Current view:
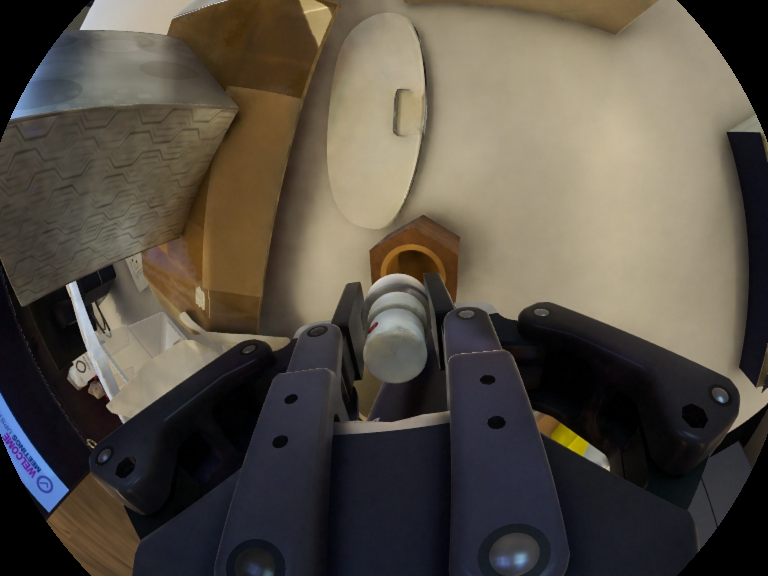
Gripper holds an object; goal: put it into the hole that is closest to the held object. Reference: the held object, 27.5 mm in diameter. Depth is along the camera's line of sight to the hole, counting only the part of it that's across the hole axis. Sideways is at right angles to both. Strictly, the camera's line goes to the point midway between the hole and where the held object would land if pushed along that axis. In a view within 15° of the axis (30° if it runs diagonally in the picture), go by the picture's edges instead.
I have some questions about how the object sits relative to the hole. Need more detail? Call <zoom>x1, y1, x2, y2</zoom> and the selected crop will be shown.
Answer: <zoom>270, 220, 480, 430</zoom>
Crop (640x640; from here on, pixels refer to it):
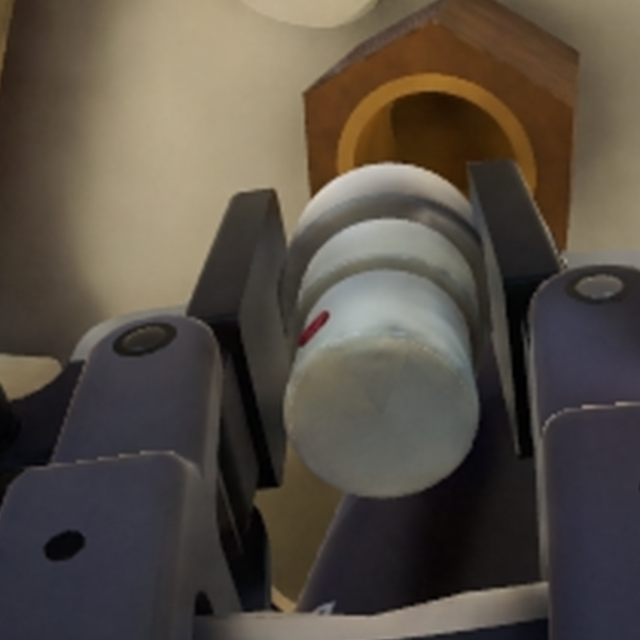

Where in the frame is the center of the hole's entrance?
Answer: (434, 173)

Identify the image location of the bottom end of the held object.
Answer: (389, 259)

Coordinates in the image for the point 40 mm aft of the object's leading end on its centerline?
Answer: (389, 390)

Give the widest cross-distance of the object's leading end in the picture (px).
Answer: 196 px

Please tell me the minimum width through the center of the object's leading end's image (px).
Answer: 186 px

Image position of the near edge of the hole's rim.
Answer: (471, 101)

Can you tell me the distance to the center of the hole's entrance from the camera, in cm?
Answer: 14.8 cm

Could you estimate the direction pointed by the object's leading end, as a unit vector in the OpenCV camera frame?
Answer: [0.05, -0.26, 0.97]

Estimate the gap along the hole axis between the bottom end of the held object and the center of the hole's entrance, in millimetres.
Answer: 31.9 mm

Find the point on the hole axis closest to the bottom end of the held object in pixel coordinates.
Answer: (390, 256)

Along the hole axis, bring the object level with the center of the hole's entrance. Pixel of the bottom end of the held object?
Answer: (433, 175)

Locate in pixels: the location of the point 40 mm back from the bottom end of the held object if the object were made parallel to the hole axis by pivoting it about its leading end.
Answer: (294, 437)

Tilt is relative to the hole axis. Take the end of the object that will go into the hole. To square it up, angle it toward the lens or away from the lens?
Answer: Toward the lens

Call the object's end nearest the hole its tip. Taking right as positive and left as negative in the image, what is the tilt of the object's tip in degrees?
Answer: -8.5°

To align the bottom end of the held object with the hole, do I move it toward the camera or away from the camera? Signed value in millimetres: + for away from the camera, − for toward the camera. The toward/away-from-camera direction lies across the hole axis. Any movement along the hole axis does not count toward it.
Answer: -0.5
